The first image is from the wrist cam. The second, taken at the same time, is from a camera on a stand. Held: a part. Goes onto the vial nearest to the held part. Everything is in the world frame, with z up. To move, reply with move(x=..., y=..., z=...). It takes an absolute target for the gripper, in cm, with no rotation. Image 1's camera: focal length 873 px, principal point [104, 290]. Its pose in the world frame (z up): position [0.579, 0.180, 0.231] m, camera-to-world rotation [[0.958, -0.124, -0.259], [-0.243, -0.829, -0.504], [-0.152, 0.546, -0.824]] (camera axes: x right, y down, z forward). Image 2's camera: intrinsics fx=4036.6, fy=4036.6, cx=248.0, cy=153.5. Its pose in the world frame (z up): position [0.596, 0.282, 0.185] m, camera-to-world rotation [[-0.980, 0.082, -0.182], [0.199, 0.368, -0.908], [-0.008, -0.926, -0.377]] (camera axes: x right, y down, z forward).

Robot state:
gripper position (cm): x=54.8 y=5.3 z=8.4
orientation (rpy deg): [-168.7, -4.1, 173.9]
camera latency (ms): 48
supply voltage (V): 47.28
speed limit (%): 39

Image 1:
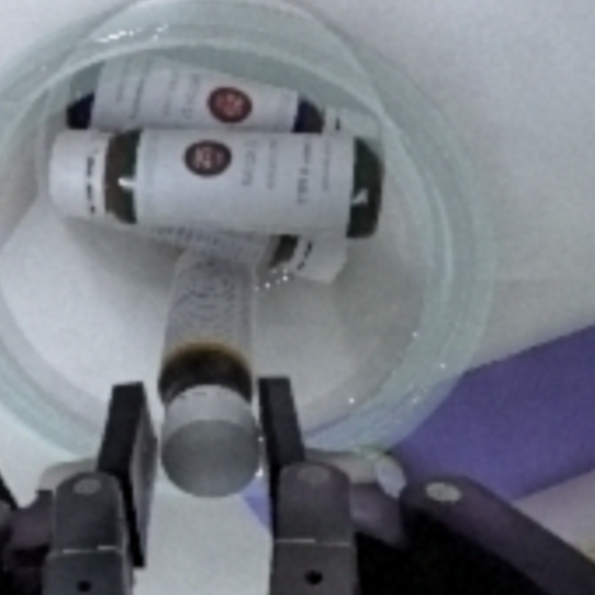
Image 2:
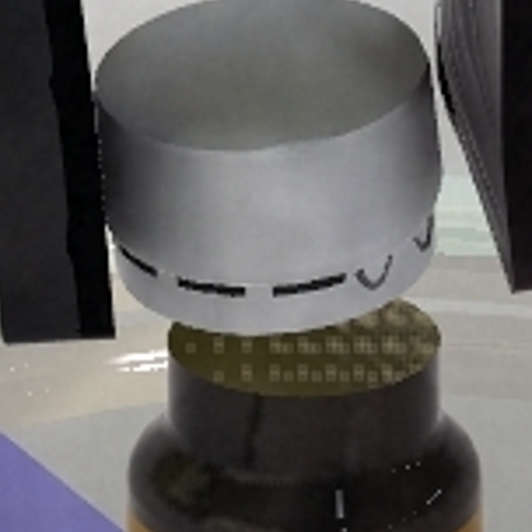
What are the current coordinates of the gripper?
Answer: x=54.8 y=5.3 z=8.4
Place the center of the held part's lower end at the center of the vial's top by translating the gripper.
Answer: move(x=54.5, y=4.8, z=7.5)
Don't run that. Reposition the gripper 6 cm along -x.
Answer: move(x=48.8, y=5.3, z=8.4)
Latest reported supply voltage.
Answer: 47.28 V
